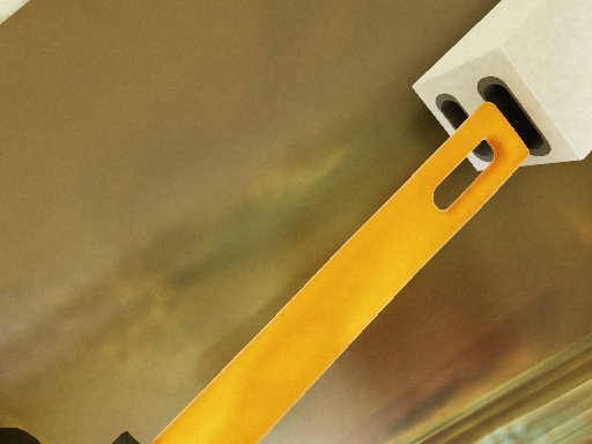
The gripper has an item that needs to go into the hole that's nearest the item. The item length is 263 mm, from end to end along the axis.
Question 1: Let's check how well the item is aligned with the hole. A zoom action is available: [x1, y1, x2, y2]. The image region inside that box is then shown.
[322, 40, 592, 310]
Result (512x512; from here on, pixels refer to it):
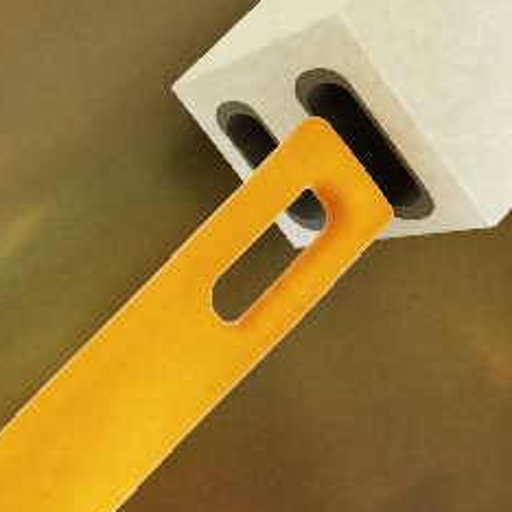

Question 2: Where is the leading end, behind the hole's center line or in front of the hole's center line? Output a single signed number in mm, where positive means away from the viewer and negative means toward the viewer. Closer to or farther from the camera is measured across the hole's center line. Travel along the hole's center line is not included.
-3.3

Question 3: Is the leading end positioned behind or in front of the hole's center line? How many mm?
in front, 3.3 mm

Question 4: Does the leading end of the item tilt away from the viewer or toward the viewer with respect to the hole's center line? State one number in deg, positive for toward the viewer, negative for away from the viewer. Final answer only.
-1
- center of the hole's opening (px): (363,146)
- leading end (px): (354,163)
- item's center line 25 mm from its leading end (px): (249,274)
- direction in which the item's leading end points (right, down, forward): [0.70, -0.69, 0.19]
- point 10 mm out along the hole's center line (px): (322,188)
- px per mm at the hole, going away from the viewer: 3.8

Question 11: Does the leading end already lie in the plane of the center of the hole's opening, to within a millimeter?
no
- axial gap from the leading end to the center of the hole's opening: 5.3 mm
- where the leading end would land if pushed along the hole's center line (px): (376,141)
